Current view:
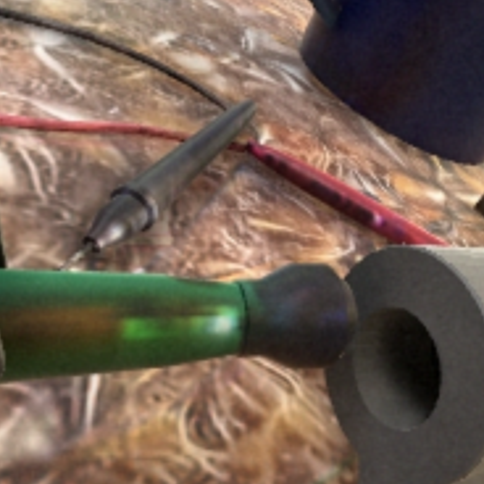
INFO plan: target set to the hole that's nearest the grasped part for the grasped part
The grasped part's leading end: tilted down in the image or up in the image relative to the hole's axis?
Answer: Down

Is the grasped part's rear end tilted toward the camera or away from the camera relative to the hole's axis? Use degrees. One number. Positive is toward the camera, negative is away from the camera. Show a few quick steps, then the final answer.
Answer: Leading end at [338, 315]
30 mm back along its center line: [170, 321]
If it were straight, that would be at [177, 326]
The difference has a component of 8.7 px away from the camera
At about 2.18 px/mm, that's 8.7 / 2.18 = 4.0 mm
Its rear end leans asin(4.0 / 30) = 8° that way, so its leading end points toward the camera
Final answer: -8

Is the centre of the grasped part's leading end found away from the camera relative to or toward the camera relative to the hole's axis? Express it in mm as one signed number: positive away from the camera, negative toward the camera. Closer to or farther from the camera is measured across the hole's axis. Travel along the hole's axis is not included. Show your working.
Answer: Leading end at [338, 315], hole at [392, 368]
Gap along the axis ≈ 4.4 mm
Pushed straight in, it lands at [356, 314]
Its miss has a component of 29.4 px away from the camera
Scale that way ≈ 3.56 px/mm
Offset = 29.4 / 3.56 = 8.3 mm
Final answer: 8.3
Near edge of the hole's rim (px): [440, 366]
